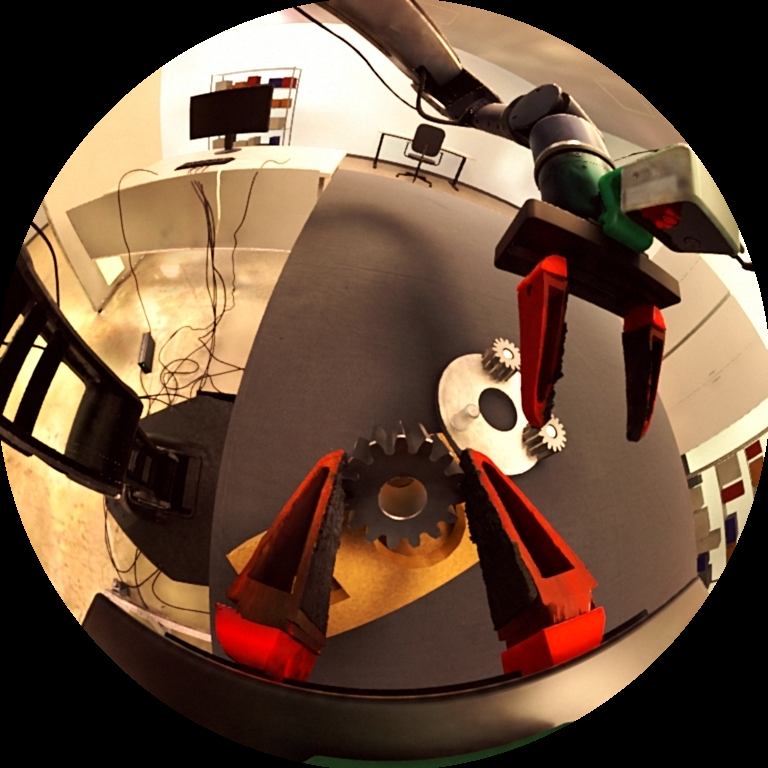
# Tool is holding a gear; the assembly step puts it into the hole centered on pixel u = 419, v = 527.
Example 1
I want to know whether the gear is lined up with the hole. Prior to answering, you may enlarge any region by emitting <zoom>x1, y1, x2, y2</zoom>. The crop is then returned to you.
<zoom>230, 320, 540, 630</zoom>
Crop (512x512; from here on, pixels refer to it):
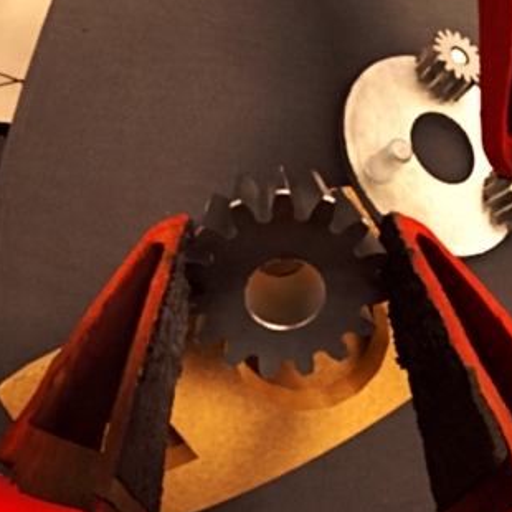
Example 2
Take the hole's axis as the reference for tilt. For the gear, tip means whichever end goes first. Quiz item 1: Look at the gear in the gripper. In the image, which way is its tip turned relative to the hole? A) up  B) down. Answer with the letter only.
A
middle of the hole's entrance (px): (313, 342)
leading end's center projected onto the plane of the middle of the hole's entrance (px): (276, 245)
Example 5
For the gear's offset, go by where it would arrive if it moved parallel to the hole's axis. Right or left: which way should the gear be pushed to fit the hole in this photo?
It should be pushed to the right.
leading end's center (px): (279, 248)
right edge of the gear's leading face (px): (364, 246)
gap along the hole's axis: 8.5 mm
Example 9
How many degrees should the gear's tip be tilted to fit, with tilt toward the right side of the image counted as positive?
-2°
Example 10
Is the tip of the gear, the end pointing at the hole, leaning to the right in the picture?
Yes
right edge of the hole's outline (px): (389, 336)
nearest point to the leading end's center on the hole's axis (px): (318, 352)
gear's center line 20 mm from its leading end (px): (283, 284)
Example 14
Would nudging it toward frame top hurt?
Yes
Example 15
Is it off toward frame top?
Yes
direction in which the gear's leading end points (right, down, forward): [0.01, -0.06, 1.00]
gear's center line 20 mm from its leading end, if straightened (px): (287, 260)
